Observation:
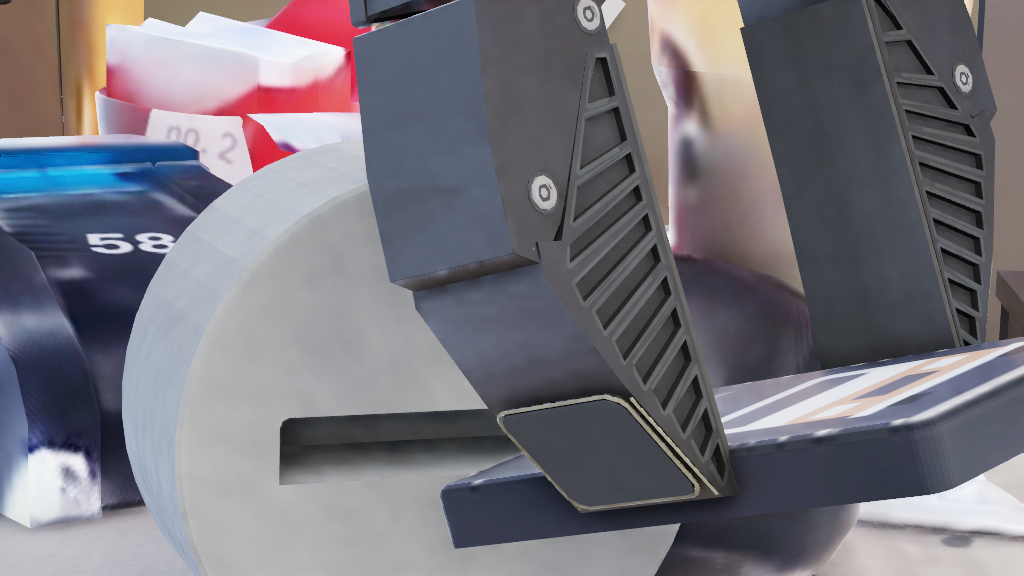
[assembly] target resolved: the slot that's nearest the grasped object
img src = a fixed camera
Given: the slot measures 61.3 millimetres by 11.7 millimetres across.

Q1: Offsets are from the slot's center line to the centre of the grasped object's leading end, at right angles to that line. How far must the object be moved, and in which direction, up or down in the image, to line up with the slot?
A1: 0.7 mm down

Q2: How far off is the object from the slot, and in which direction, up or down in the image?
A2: 0.7 mm up

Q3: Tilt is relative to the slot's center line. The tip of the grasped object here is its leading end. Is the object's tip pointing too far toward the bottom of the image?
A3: Yes

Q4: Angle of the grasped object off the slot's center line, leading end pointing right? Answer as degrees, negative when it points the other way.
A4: -25

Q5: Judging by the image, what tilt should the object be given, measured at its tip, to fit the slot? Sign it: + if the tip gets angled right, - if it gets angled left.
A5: 25°

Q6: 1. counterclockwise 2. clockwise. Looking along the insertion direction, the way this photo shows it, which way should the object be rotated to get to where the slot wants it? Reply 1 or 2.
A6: 2

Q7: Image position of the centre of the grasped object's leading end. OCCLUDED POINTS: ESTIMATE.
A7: [562, 468]

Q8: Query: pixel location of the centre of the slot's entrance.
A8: [450, 442]

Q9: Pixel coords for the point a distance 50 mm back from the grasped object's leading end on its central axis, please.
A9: [796, 434]

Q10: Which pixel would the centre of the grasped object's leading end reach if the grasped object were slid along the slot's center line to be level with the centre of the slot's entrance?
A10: [508, 434]

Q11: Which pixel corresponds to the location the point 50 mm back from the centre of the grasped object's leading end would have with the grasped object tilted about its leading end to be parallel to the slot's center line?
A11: [688, 547]

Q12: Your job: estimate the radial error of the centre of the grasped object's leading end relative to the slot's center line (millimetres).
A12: 10.9 mm
